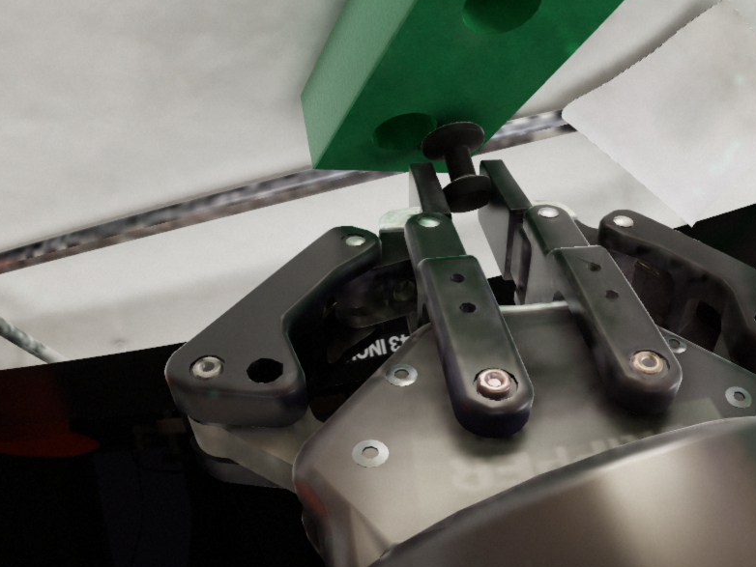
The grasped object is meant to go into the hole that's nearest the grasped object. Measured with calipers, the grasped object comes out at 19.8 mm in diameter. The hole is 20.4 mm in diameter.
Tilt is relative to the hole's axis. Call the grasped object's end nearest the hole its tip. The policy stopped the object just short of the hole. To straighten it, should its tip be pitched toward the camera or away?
Its tip should be pitched away from the camera.

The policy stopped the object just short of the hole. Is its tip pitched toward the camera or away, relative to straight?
Its tip is pitched toward the camera.

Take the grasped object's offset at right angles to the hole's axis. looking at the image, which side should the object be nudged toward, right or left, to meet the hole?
left

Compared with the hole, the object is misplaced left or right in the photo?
Right
